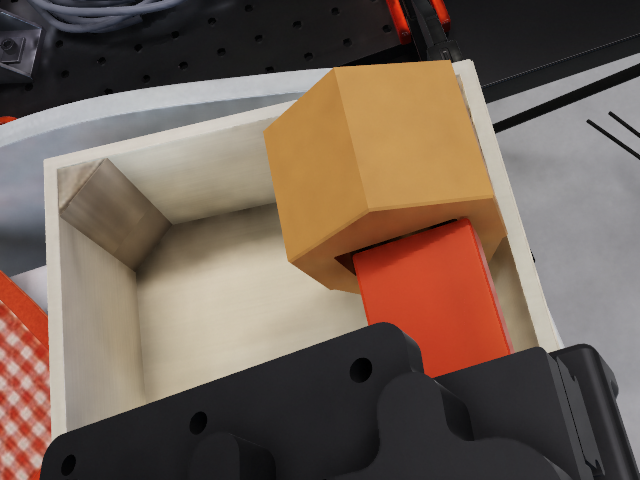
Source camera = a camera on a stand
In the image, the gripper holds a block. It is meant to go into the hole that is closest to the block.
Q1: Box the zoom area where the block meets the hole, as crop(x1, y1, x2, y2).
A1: crop(250, 160, 570, 480)
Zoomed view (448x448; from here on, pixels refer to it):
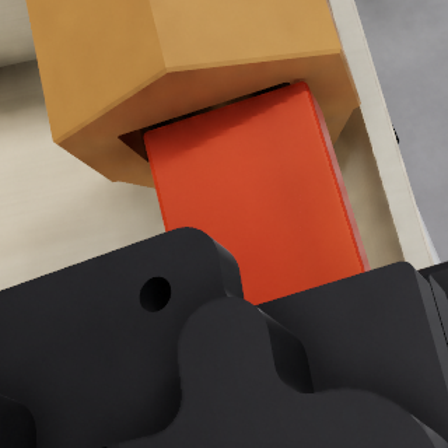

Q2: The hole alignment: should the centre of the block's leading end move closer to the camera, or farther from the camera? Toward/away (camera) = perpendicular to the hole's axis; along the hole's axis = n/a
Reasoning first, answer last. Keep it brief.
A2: Leading end at (232, 119), hole at (213, 124)
Gap along the axis ≈ 0.6 mm
Pushed straight in, it lands at (232, 116)
Its miss has a component of 3.4 px closer to the camera
Scale that way ≈ 2.02 px/mm
Offset = 3.4 / 2.02 = 1.7 mm
Answer: Farther

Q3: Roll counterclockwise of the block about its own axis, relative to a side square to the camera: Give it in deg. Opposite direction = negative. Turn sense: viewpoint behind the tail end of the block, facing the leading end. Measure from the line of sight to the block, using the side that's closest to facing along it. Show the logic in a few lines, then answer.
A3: Across its leading end, its midline runs from (155, 144) to (313, 93)
Square to the camera, that would run from (152, 140) to (314, 97)
So it's rolled about 9° counterclockwise
Answer: +9

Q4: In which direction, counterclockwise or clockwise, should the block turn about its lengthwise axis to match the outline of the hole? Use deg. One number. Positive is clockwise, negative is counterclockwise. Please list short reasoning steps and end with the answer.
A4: Across its leading end, its midline runs from (155, 144) to (313, 93)
Matched to the hole, that would run from (155, 144) to (313, 93)
So it's rolled about 0°
Answer: 0

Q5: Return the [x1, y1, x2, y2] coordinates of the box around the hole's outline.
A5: [115, 81, 306, 162]

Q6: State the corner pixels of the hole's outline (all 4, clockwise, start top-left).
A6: (115, 136), (288, 81), (306, 113), (148, 162)

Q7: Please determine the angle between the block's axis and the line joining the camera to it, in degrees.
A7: 71°

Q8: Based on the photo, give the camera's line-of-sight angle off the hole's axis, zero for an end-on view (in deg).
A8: 70°

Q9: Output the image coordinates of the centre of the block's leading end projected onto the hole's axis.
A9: (214, 127)

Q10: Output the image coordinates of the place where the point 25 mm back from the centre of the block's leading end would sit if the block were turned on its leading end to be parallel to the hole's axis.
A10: (272, 265)
